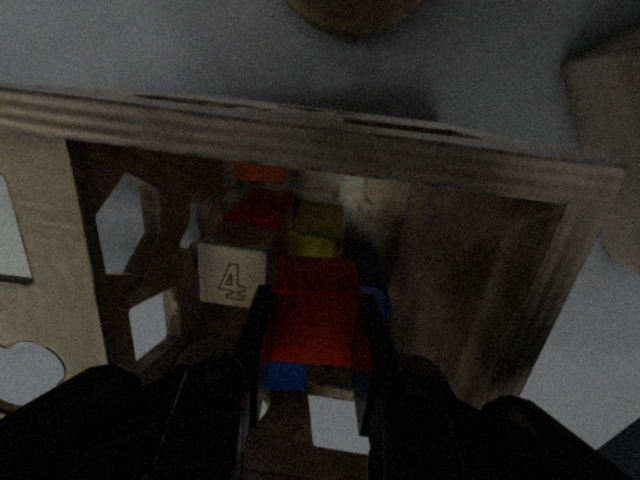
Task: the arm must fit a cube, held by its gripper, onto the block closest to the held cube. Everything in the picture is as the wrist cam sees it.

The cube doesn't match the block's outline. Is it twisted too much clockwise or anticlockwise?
anticlockwise
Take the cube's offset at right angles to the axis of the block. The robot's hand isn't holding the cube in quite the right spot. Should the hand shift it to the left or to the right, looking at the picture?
It should shift it to the left.
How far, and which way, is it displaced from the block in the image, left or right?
3 mm right
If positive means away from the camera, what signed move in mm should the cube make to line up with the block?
+6 mm
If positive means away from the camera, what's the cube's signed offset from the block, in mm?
-6 mm
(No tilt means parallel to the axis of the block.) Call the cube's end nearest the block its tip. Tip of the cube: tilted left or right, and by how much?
Left by 3.0°
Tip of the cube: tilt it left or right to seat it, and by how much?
Right by 3.0°
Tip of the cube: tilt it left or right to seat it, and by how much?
Right by 3.0°
